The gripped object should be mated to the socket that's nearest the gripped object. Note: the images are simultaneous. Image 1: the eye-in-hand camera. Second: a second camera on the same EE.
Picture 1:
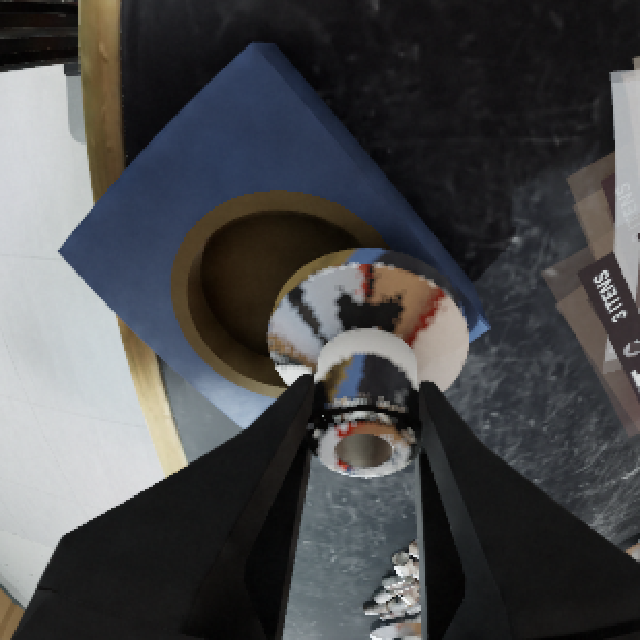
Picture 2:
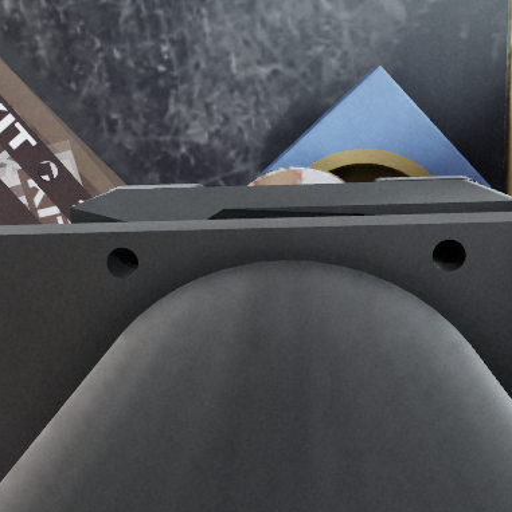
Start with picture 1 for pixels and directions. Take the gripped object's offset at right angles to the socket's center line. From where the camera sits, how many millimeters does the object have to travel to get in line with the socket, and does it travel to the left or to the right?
25 mm, to the left
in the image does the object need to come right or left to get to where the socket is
left
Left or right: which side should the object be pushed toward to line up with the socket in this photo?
left
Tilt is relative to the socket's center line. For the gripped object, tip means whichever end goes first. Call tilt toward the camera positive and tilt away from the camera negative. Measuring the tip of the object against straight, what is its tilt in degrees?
+5°
